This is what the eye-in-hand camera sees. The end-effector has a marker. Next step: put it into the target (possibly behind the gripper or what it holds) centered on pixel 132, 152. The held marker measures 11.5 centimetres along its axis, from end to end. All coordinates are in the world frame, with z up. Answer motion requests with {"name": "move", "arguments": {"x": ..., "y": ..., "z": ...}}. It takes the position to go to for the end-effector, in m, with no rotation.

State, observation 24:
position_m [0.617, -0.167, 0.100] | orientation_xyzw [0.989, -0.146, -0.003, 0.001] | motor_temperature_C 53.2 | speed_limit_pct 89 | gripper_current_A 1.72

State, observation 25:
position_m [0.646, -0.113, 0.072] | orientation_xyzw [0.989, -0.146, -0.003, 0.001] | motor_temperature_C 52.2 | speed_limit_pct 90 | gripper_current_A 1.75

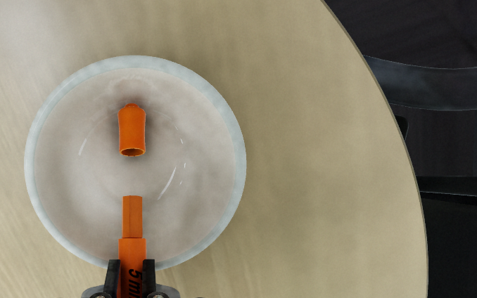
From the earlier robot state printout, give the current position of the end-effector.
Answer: [0.646, -0.113, 0.072]
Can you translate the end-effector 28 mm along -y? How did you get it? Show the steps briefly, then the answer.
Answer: Now at [0.646, -0.113, 0.072]
Move by [0.000, -0.028, 0.000]
x: 0.646 + 0.000 = 0.646
y: -0.113 - 0.028 = -0.141
z: 0.072 + 0.000 = 0.072
Answer: {"name": "move", "arguments": {"x": 0.646, "y": -0.141, "z": 0.072}}
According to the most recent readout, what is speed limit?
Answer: 90%
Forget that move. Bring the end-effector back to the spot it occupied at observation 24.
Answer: {"name": "move", "arguments": {"x": 0.617, "y": -0.167, "z": 0.100}}
